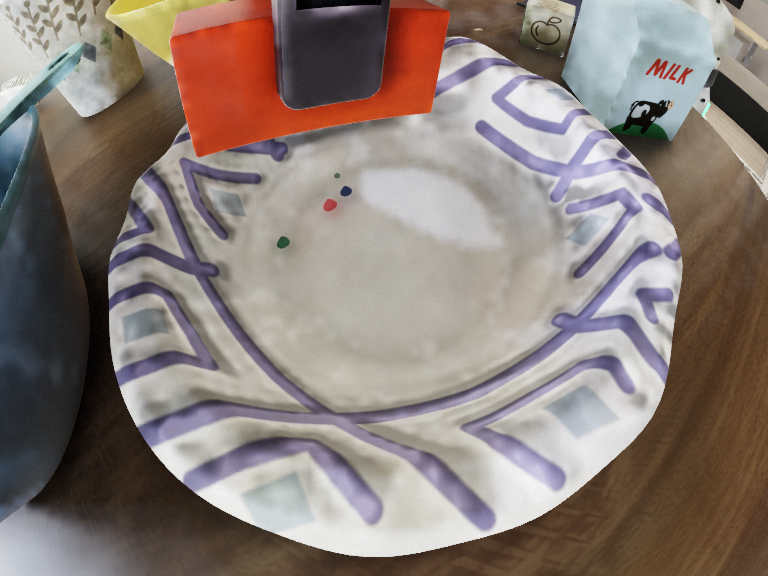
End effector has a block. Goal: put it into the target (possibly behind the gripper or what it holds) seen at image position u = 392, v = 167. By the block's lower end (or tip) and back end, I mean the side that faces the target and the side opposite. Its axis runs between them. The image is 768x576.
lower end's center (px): (306, 104)
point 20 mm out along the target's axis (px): (390, 98)
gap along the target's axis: 0.8 cm
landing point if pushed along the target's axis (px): (312, 128)
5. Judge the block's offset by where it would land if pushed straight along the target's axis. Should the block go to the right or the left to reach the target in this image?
The right
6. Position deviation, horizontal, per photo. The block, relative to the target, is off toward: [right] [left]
Left
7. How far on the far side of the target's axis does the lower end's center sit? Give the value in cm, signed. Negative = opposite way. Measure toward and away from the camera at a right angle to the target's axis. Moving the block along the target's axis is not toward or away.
+2.1
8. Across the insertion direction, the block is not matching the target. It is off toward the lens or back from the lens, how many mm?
Back from the lens, 21 mm.
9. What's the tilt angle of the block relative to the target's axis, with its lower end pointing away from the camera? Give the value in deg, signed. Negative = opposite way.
-7
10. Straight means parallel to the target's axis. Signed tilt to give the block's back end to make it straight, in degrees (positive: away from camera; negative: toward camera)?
-7°
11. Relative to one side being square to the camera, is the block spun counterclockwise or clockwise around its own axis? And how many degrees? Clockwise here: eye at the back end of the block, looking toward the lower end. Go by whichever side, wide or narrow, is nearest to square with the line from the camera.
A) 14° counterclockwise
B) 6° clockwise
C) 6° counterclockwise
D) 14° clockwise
A
